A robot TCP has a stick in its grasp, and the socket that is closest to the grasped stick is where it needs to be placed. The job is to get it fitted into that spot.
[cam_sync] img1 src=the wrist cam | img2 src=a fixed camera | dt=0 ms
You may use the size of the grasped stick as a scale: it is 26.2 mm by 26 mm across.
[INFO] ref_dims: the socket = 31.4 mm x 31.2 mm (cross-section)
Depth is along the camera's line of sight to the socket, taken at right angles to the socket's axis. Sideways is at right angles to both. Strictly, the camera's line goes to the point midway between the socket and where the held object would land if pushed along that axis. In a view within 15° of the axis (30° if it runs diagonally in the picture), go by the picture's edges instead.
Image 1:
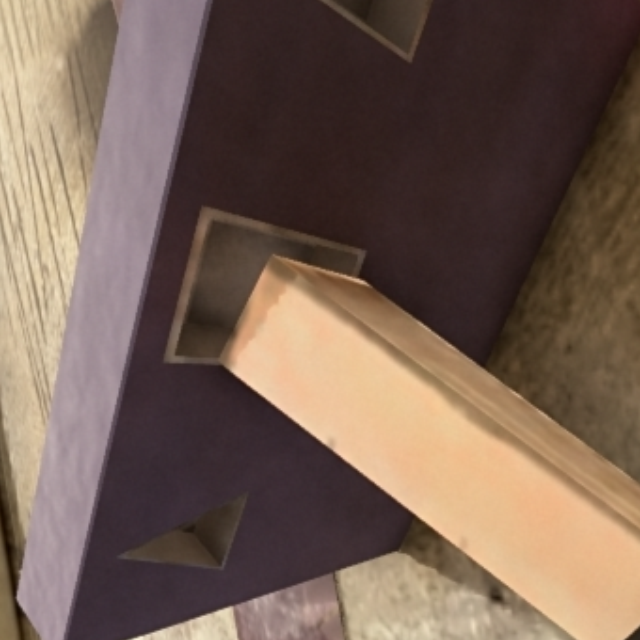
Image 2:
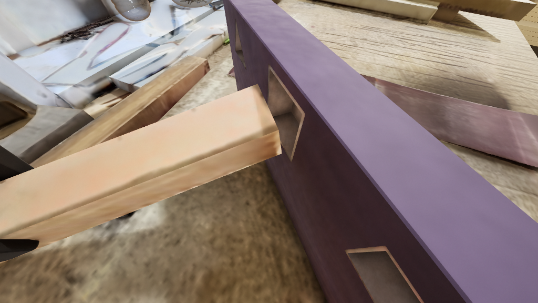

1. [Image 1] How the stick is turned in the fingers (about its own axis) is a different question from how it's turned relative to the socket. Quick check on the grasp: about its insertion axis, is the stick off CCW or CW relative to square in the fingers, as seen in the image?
CW

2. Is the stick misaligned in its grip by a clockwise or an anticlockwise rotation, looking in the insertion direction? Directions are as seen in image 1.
Clockwise

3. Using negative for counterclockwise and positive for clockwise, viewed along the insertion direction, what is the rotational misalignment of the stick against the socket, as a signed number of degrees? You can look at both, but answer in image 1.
+8°

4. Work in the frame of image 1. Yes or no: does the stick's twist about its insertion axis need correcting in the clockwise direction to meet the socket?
No

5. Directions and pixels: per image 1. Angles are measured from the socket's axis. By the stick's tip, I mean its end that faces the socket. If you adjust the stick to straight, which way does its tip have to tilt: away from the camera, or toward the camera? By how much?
Away from the camera, 11 degrees

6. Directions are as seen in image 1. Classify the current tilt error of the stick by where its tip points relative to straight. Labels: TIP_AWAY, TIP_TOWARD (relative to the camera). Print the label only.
TIP_TOWARD

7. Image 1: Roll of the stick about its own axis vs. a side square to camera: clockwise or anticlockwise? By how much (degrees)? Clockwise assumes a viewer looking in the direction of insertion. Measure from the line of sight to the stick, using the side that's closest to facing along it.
Anticlockwise, 23°

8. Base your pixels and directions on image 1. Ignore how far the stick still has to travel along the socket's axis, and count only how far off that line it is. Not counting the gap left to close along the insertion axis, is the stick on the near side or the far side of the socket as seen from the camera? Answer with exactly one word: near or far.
far

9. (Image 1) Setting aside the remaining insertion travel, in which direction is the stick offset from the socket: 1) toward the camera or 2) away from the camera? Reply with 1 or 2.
2
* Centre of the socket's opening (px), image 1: [274, 301]
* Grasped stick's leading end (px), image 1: [296, 317]
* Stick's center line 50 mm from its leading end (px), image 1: [464, 443]
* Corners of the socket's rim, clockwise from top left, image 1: [209, 216], [359, 255], [320, 363], [173, 356]
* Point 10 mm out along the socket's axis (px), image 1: [299, 323]
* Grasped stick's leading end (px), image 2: [270, 121]
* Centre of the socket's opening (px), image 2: [280, 116]
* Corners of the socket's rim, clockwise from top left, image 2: [269, 68], [302, 114], [290, 158], [268, 117]
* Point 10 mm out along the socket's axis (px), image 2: [261, 121]
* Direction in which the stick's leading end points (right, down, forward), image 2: [0.93, -0.36, 0.02]
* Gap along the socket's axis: 4.7 mm
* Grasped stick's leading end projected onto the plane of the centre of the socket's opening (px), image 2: [279, 119]
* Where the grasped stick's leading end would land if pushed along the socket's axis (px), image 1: [285, 307]
